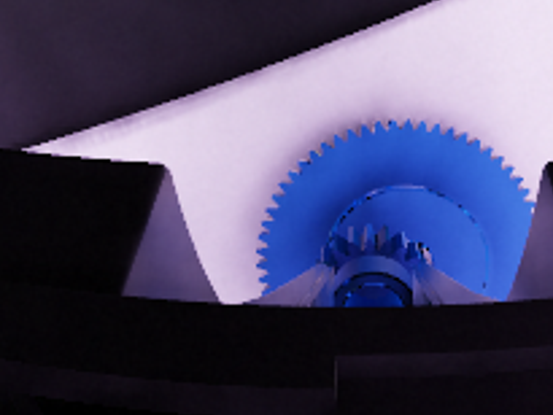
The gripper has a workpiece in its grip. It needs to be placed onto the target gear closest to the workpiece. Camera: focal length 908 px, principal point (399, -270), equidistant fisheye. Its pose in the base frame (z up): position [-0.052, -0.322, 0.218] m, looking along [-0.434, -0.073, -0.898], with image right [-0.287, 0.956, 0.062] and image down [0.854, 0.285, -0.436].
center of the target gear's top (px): (407, 265)
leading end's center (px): (371, 275)
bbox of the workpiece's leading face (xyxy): [314, 223, 428, 324]
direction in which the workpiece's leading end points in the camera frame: [-0.05, 0.27, 0.96]
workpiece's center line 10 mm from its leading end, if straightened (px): (373, 282)
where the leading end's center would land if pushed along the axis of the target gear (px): (370, 270)
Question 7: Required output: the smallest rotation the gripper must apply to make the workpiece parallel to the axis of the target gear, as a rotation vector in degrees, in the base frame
[2, -10, 0]
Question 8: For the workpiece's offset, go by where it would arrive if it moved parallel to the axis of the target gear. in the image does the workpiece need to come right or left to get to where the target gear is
right
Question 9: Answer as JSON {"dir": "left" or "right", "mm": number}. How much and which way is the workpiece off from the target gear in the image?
{"dir": "left", "mm": 7.4}
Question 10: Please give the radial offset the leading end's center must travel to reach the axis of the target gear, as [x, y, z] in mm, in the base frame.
[-3.1, 6.8, 0.0]
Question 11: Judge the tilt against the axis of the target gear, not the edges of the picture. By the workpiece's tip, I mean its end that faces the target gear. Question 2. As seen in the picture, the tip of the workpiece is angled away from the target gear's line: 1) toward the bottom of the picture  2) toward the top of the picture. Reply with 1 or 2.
2
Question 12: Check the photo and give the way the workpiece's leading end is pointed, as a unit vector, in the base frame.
[-0.18, -0.04, -0.98]
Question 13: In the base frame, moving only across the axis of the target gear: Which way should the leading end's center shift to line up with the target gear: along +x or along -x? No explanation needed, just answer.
-x
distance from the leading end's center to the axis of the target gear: 7.4 mm
